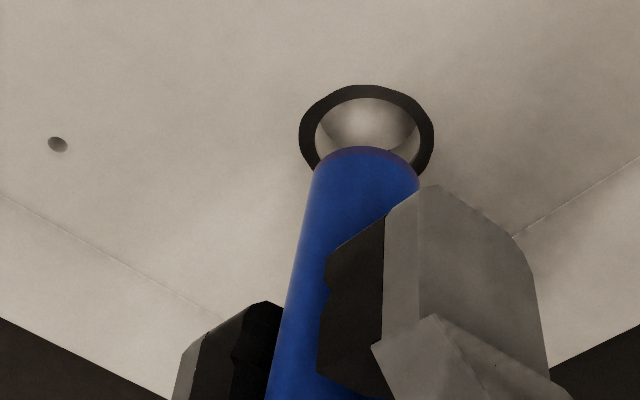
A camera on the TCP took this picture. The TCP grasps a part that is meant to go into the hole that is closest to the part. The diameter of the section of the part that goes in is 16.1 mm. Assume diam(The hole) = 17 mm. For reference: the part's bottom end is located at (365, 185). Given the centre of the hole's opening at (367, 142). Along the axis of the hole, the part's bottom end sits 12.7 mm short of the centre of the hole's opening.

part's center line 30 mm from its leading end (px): (341, 358)
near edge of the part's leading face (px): (367, 143)
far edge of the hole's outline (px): (365, 182)
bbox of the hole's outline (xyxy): [314, 98, 419, 182]
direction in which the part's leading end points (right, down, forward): [0.14, -0.69, 0.71]
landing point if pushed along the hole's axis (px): (367, 134)

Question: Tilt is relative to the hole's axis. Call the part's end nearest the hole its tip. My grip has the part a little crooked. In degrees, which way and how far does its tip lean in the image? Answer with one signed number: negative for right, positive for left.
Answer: -4.0°

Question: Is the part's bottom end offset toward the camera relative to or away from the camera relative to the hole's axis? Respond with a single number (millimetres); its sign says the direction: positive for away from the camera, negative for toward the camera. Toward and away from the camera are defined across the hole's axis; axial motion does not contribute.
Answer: -1.5

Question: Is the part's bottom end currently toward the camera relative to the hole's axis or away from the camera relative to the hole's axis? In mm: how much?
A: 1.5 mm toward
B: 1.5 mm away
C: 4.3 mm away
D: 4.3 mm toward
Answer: A

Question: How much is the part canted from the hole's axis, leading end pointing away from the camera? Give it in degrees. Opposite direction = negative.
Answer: -2.7
